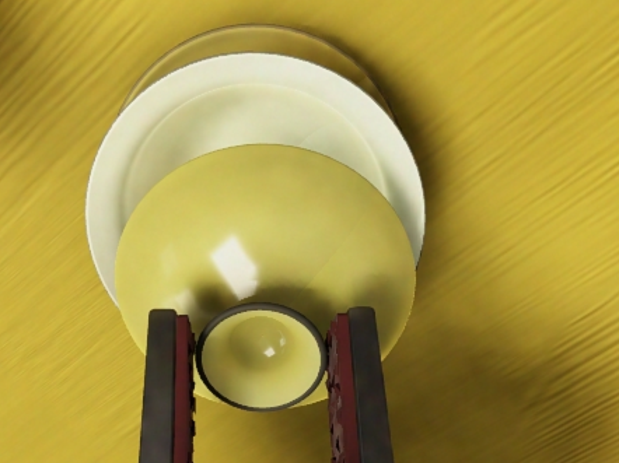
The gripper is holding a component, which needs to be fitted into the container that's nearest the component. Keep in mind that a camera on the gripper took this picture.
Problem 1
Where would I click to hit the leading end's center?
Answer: (264, 290)
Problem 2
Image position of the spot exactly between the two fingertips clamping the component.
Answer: (260, 326)
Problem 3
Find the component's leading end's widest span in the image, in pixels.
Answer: 299 px
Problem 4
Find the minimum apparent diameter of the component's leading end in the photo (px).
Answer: 262 px
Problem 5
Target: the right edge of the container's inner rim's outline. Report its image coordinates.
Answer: (416, 249)
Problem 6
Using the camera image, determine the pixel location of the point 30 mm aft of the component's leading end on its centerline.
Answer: (261, 358)
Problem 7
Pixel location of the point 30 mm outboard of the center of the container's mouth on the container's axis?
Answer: (248, 280)
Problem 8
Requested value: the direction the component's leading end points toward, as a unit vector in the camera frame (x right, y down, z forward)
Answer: [0.03, -0.51, 0.86]
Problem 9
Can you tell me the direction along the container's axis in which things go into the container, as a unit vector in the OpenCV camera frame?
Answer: [0.04, -0.46, 0.89]
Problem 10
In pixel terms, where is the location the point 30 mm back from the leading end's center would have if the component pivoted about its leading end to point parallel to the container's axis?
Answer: (259, 351)
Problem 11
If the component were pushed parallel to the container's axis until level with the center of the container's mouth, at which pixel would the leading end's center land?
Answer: (265, 267)
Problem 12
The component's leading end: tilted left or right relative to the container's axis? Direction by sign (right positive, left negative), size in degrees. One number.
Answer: -1
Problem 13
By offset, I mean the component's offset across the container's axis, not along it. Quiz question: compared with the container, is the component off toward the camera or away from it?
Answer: Away from it
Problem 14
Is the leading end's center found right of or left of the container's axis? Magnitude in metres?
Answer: Right, 0.0039 m
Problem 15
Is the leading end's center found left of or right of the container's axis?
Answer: Right
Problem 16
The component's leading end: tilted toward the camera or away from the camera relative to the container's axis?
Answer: Toward
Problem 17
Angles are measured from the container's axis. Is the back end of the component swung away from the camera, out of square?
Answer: Yes
